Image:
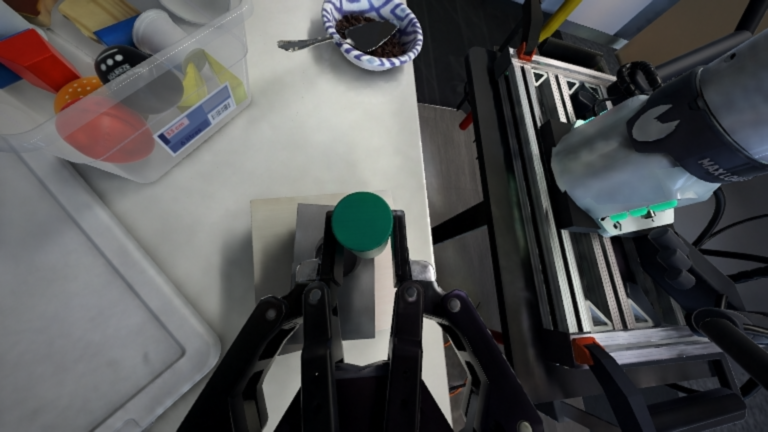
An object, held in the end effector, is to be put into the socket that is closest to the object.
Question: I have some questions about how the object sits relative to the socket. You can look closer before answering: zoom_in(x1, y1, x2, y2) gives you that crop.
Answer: zoom_in(260, 110, 450, 300)
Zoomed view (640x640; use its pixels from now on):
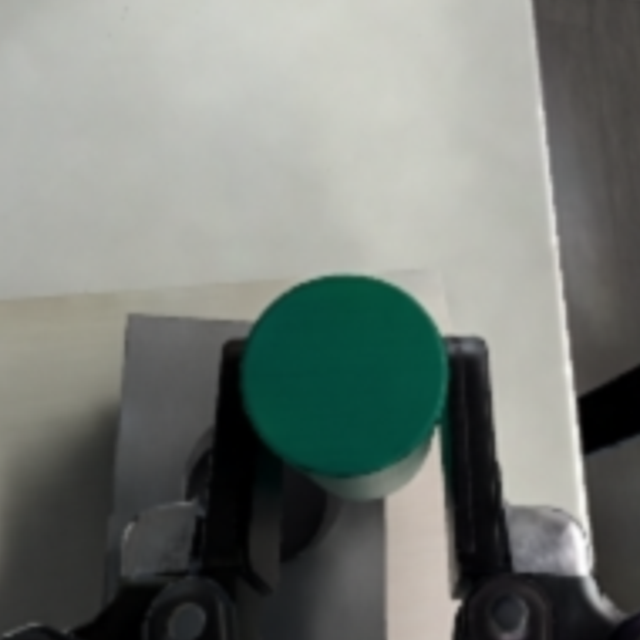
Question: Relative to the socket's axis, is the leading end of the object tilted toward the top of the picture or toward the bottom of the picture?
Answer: up
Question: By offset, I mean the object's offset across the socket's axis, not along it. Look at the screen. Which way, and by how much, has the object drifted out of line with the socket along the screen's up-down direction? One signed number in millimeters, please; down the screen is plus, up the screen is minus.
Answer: -11 mm
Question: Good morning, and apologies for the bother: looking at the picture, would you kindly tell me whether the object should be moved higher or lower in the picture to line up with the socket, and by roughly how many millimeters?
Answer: Lower, by 11 mm
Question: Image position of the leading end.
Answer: [363, 431]
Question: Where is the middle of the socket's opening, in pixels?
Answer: [265, 483]
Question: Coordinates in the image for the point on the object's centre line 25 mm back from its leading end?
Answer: [357, 412]
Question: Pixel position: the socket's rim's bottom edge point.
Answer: [261, 565]
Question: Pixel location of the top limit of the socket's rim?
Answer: [269, 405]
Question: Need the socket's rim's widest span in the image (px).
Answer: 163 px
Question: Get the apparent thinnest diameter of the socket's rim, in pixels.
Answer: 158 px
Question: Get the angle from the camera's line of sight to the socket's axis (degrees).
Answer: 8.6°
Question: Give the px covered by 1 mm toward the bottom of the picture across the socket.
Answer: 4.8
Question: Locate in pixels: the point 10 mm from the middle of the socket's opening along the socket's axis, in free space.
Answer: [269, 476]
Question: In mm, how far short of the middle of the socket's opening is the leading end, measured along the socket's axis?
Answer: Hard to tell when looking along the axis: probably 0 to 18 mm. A side view would settle it.
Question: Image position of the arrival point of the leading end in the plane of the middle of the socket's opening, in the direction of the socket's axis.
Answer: [358, 435]
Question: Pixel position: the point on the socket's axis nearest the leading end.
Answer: [267, 479]
